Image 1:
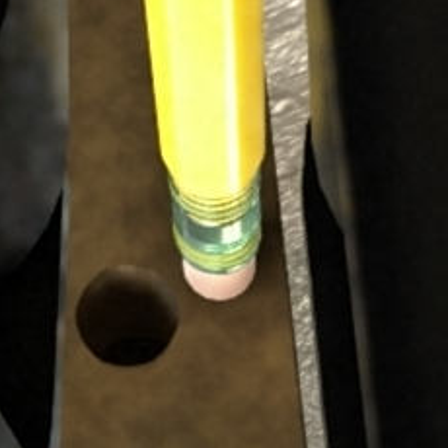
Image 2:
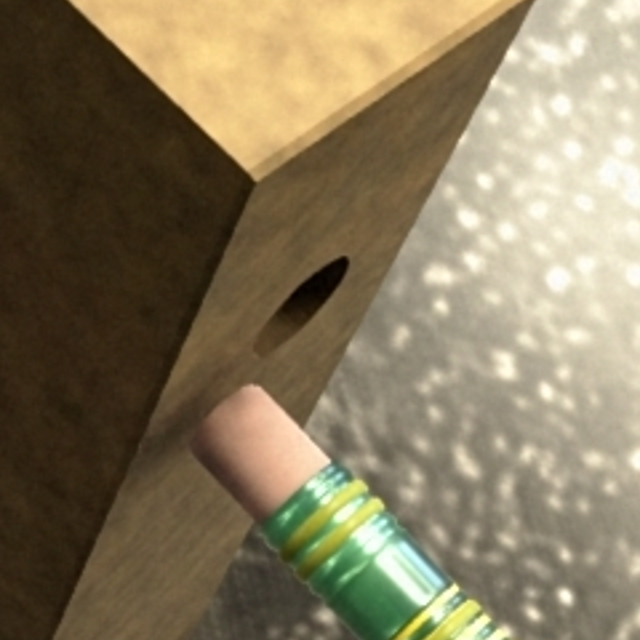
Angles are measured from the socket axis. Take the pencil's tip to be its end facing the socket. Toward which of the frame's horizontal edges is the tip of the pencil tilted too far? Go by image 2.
Toward the top edge

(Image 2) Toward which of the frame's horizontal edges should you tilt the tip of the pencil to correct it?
Toward the bottom edge

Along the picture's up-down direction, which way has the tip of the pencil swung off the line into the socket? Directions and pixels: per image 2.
Upward

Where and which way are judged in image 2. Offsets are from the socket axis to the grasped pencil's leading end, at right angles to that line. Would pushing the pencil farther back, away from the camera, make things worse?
No

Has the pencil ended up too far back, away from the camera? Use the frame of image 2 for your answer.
No

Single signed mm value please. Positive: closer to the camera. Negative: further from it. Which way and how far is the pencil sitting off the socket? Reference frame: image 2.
2

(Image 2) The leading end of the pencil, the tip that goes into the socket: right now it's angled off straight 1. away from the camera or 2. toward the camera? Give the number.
2

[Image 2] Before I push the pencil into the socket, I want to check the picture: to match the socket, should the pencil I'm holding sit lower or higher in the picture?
higher
